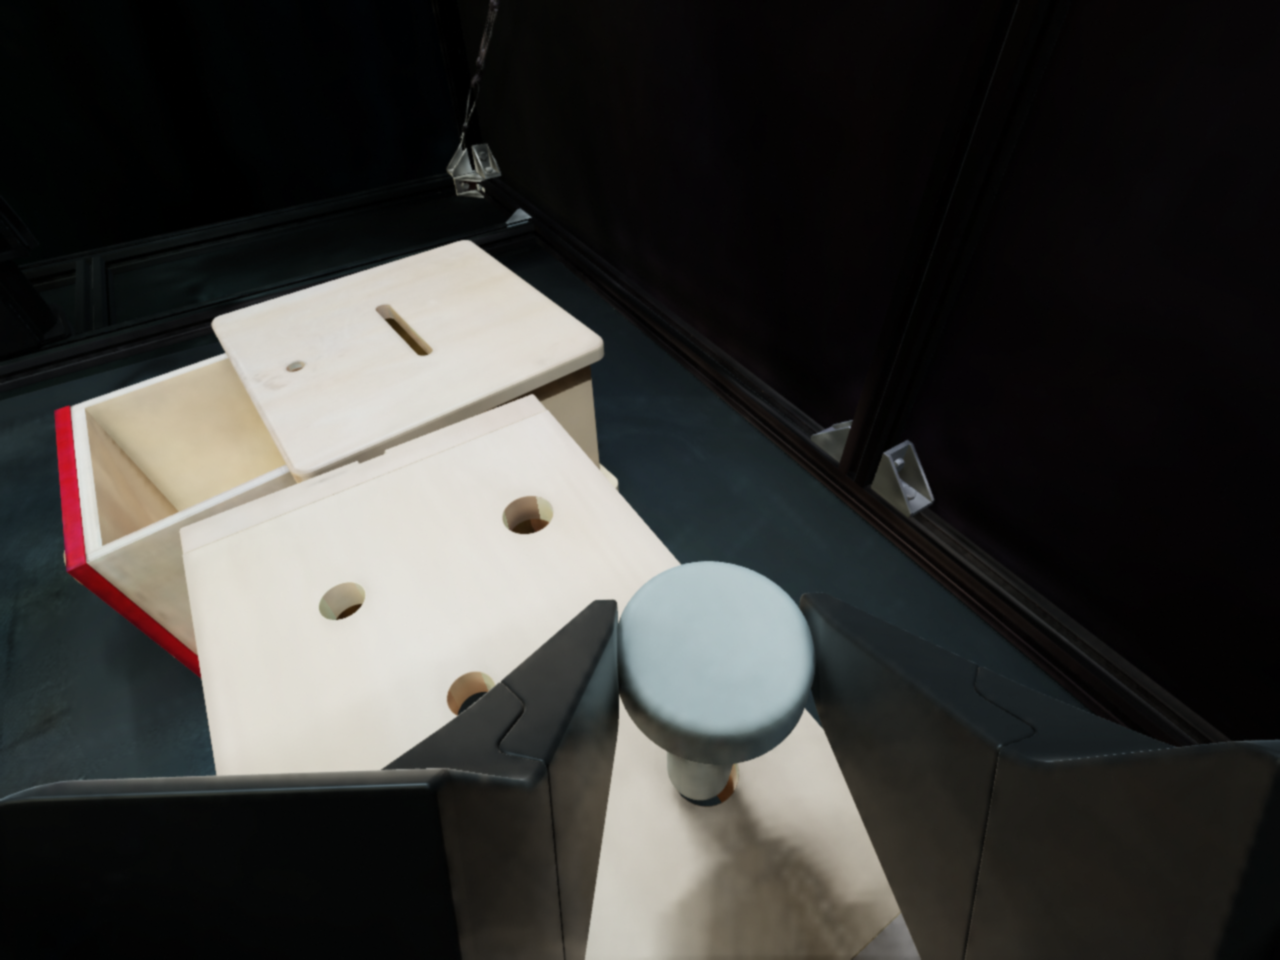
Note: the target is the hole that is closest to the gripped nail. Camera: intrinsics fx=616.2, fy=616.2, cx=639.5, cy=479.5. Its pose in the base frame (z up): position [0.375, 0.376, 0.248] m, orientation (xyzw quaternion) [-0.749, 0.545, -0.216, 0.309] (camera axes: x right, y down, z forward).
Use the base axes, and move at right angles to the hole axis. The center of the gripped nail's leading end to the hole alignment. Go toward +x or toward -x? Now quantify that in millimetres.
+x, 1.9 mm
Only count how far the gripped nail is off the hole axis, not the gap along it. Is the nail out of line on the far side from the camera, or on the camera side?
On the camera side, 1.7 mm.
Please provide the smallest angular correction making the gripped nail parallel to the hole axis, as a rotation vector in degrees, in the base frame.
[1, -1, 0]
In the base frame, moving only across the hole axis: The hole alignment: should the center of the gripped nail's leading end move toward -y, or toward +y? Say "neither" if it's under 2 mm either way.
neither
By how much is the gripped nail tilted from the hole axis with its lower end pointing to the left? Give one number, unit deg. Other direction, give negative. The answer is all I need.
0
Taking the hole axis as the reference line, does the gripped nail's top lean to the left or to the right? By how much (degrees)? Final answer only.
0°
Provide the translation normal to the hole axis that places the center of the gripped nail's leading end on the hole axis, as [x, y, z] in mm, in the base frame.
[1.9, -1.3, 0.0]
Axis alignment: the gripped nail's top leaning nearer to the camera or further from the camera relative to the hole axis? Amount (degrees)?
further, 1°
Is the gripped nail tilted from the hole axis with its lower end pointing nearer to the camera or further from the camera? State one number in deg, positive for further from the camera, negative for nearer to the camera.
-1
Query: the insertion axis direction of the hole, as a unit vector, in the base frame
[0.00, 0.00, -1.00]
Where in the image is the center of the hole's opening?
(704,769)
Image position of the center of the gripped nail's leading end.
(698,767)
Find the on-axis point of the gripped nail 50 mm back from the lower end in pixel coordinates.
(712,653)
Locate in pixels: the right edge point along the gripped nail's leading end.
(729,774)
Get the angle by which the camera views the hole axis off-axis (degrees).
20°
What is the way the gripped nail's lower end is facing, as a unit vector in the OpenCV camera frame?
[0.02, 0.71, 0.70]
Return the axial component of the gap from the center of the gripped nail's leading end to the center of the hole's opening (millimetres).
5.3 mm
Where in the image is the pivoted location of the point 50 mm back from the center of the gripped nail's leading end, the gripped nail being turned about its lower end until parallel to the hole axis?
(714,658)
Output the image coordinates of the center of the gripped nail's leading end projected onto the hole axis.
(705,761)
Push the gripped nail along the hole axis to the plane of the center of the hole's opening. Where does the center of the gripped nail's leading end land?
(697,775)
